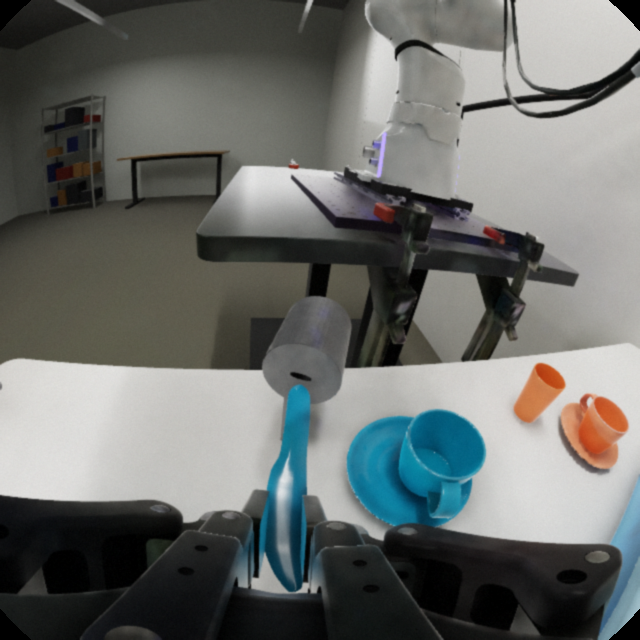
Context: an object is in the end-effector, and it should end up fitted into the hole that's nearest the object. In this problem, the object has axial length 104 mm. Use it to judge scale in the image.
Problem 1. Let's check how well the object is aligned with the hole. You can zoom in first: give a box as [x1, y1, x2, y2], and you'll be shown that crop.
[220, 350, 340, 470]
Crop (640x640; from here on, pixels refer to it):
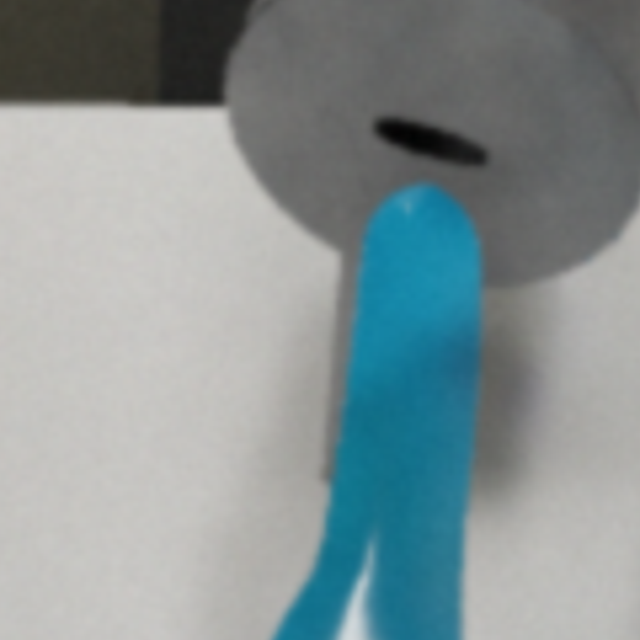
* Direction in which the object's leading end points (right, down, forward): [0.02, -0.54, 0.84]
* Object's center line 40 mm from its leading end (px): (395,521)
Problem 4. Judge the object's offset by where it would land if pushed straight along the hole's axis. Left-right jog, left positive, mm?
1.3 mm
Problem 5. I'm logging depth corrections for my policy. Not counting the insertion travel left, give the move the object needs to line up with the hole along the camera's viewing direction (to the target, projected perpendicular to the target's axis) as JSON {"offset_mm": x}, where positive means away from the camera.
{"offset_mm": 4.2}
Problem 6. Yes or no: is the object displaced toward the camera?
Yes
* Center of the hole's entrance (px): (430,142)
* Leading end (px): (427,191)
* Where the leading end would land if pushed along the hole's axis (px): (451,120)
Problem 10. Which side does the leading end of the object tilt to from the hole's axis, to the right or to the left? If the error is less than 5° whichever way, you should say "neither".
Left
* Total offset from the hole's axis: 4.5 mm
